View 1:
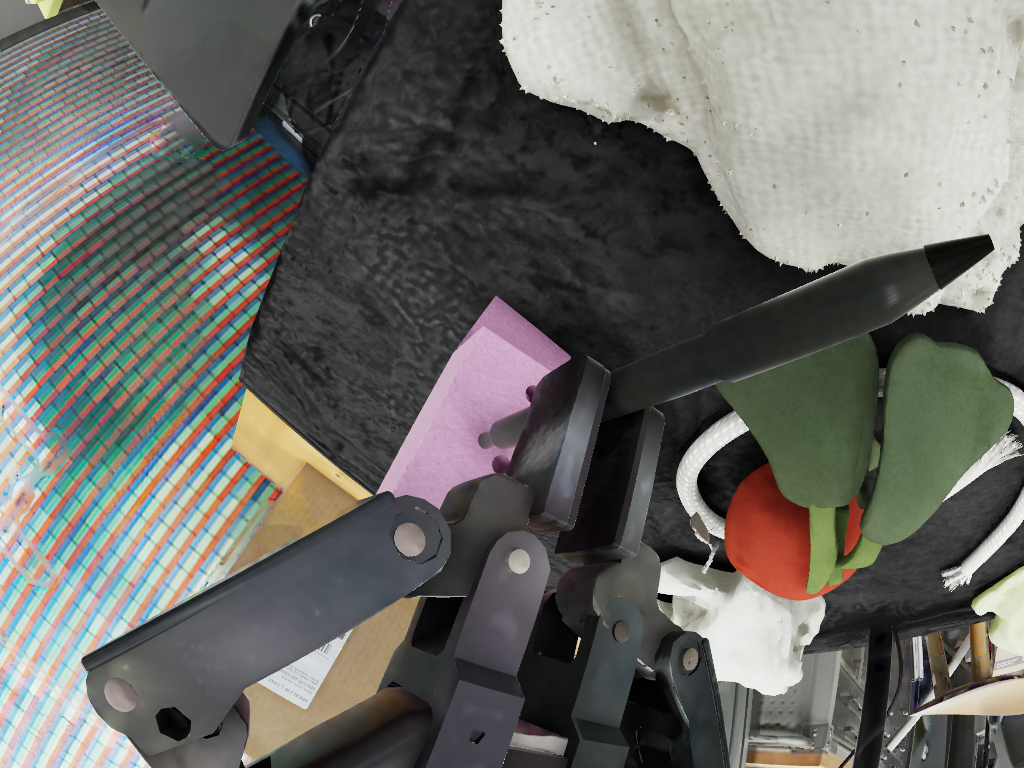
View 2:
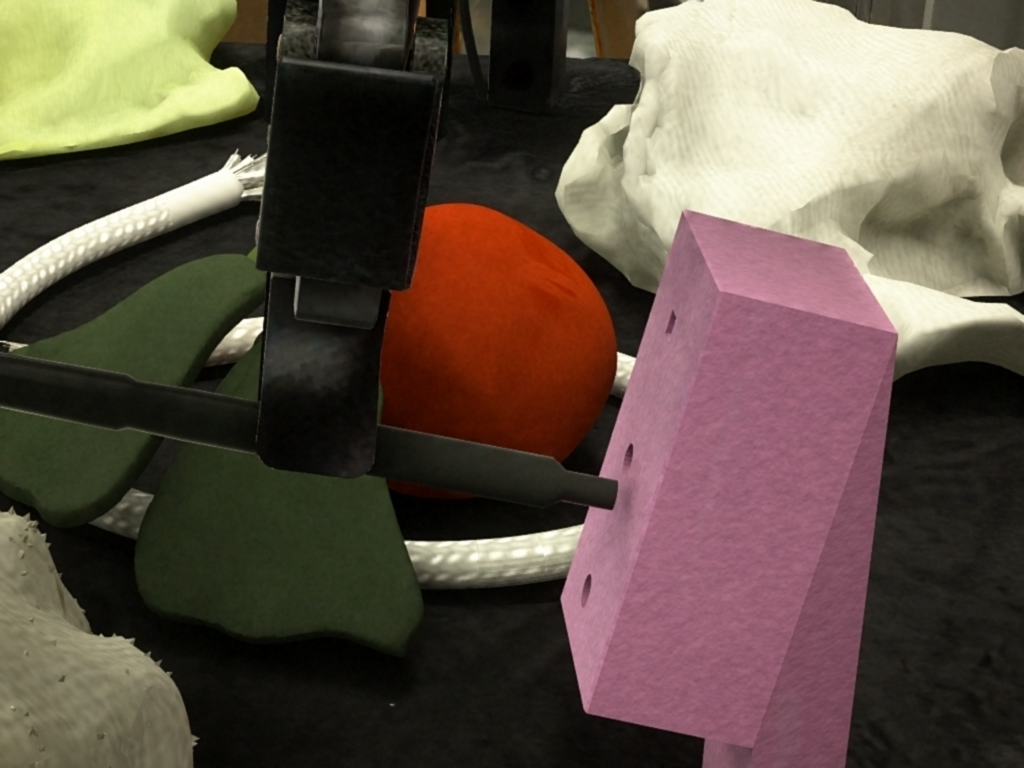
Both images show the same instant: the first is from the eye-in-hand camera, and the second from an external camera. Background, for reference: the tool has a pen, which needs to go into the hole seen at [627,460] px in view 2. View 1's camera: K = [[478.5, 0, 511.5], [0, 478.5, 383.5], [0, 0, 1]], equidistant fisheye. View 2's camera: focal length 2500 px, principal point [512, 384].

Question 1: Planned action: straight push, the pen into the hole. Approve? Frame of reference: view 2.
No. Swing the pen's tail end 2.1 deg toward the top of the picture and 3.5 deg to the near side, pivoting on its leading end. Shift the pen 7 mm toward the top of the picture and 7 mm to the far side. Then slide it straight in.
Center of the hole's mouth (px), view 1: [501, 465]
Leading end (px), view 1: [486, 440]
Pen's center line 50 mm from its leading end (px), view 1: [575, 409]
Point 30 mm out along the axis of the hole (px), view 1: [544, 456]
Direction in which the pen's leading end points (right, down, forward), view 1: [-0.48, 0.26, 0.84]
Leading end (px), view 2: [614, 495]
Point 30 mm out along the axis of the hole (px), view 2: [480, 427]
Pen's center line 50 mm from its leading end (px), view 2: [360, 447]
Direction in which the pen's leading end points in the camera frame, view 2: [0.98, 0.19, 0.11]
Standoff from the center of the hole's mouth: 3 mm
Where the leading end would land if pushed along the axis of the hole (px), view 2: [627, 498]
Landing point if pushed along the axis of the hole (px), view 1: [483, 441]
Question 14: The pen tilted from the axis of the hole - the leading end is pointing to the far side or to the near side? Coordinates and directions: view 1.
Near side
